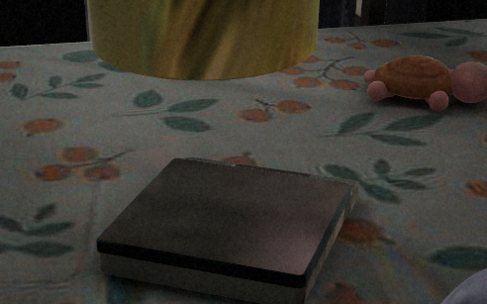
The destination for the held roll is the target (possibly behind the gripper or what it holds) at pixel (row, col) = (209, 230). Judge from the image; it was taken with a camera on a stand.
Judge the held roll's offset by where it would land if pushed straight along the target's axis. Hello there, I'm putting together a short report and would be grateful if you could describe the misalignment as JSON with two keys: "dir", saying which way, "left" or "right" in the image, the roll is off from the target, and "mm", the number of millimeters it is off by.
{"dir": "left", "mm": 12.5}
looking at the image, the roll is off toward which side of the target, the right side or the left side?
the left side
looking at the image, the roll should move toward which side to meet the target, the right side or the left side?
the right side
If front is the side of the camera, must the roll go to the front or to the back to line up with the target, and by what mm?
To the front, 20.9 mm.
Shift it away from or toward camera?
Toward
